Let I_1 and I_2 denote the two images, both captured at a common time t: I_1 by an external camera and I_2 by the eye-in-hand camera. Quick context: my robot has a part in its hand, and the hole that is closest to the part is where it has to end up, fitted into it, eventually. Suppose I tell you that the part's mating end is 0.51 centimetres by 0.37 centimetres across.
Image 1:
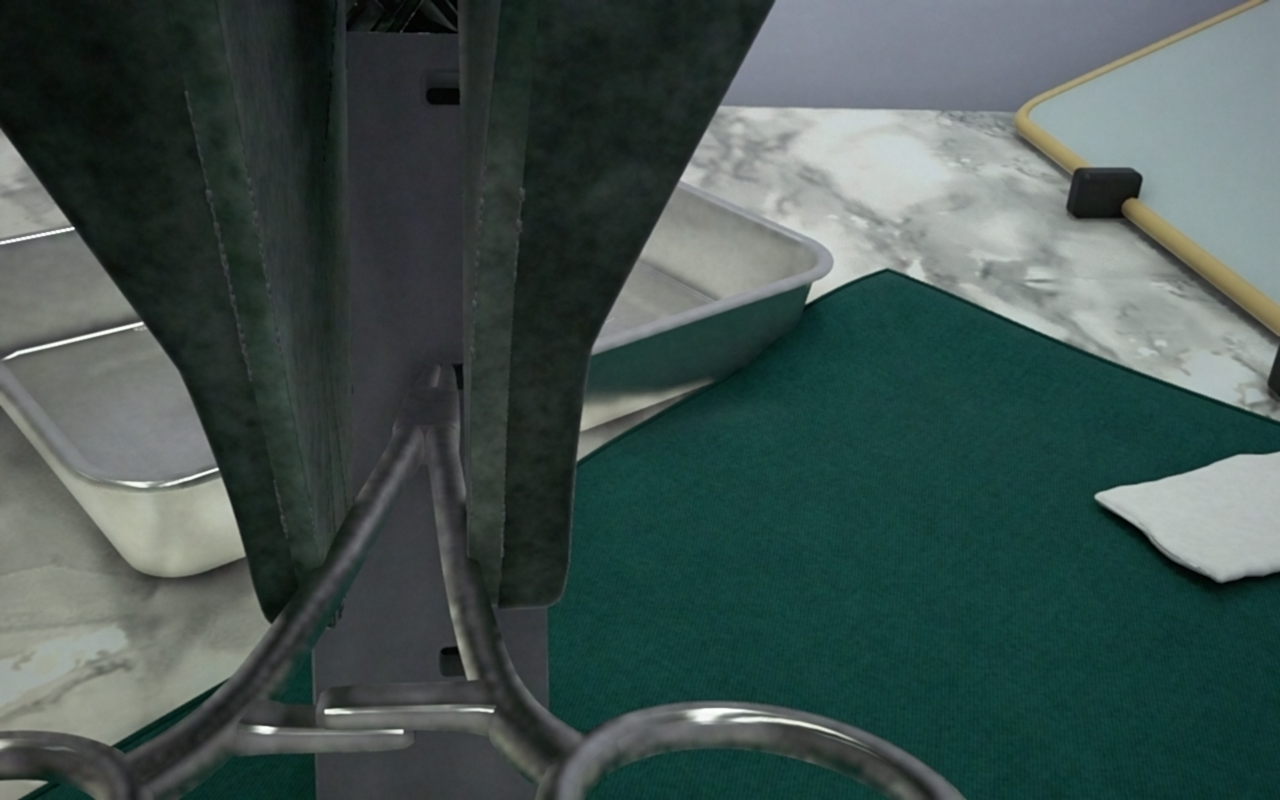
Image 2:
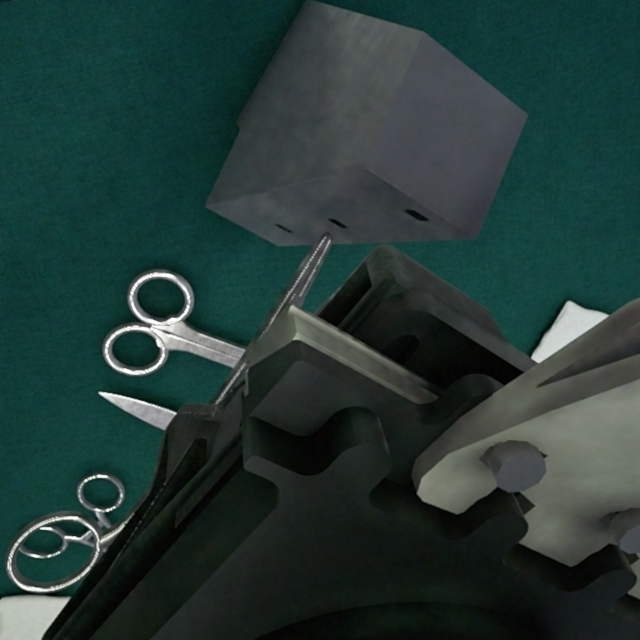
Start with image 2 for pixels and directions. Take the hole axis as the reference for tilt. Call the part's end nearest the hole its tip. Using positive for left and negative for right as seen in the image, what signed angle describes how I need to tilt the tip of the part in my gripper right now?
7.0°
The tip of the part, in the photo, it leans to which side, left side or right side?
right
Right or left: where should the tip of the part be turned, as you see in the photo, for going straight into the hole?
left
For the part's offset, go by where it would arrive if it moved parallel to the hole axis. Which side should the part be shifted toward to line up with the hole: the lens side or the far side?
the far side
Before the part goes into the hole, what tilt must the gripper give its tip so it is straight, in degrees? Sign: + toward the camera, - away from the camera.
-7.9°
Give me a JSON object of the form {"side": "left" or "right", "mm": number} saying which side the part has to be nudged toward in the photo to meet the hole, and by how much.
{"side": "right", "mm": 0.9}
